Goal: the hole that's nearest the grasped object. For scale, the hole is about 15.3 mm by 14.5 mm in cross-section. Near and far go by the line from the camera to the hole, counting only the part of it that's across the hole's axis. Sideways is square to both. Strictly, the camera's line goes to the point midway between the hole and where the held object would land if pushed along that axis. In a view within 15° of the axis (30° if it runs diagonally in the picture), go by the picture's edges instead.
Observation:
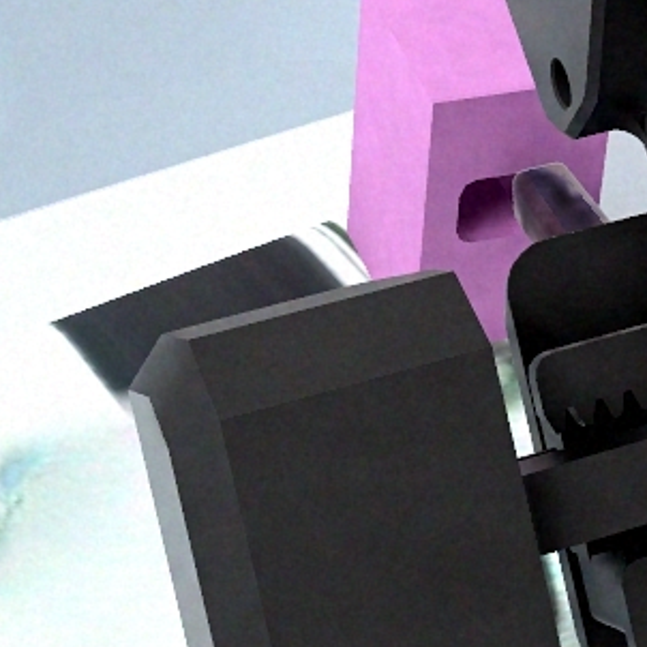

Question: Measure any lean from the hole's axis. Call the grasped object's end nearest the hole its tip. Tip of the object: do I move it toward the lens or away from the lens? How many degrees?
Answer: Toward the lens, 6°

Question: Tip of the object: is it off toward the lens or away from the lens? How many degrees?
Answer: Away from the lens, 6°

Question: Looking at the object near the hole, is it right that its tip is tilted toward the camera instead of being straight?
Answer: No

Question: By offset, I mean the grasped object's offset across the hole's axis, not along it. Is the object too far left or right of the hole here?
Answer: right

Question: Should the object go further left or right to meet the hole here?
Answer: left

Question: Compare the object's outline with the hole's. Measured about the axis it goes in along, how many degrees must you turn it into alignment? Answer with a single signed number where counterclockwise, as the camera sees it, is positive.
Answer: -6 degrees

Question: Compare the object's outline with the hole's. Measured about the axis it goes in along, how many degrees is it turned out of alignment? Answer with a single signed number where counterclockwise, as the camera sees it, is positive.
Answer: +6 degrees

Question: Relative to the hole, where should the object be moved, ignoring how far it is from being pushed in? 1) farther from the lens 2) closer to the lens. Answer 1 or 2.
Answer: 1

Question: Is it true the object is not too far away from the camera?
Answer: Yes
